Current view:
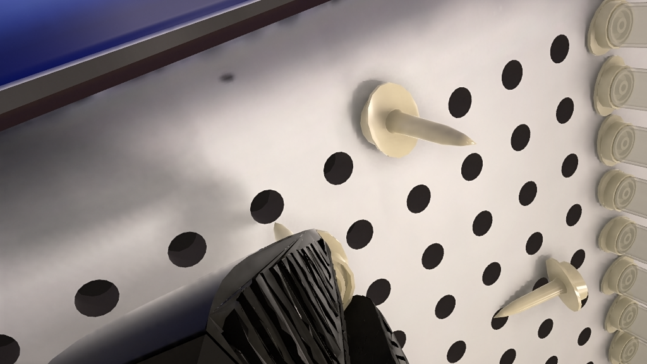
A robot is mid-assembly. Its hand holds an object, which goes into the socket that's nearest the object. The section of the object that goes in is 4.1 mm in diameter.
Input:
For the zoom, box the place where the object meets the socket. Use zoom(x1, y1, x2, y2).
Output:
zoom(220, 170, 320, 270)
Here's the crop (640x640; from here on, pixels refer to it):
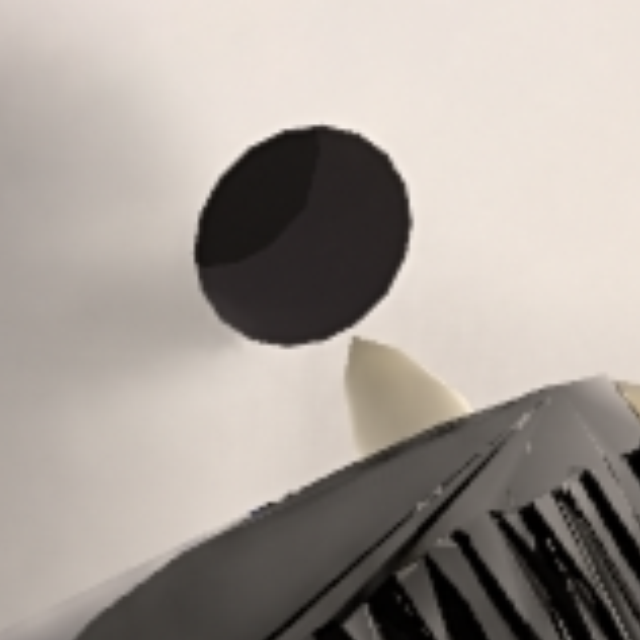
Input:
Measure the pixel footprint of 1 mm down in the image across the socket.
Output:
21.3
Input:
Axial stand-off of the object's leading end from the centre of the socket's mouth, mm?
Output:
4 mm
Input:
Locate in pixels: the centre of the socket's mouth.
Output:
[305, 236]
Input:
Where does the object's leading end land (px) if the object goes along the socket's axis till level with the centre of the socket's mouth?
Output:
[318, 306]
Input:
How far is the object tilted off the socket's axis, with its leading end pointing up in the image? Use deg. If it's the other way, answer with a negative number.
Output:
1
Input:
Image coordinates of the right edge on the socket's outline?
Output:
[412, 217]
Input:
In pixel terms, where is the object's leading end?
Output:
[351, 335]
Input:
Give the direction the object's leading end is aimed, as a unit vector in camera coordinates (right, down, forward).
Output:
[-0.32, -0.31, 0.90]
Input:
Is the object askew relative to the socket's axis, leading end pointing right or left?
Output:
right
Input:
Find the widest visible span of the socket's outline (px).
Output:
235
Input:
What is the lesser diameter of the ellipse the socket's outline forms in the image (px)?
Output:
201
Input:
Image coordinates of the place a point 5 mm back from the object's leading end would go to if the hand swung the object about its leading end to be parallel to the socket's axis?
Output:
[397, 375]
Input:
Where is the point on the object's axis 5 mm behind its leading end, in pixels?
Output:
[379, 380]
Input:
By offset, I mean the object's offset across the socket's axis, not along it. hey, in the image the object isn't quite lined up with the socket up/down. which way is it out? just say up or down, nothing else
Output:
down
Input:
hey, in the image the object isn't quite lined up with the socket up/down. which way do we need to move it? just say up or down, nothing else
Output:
up
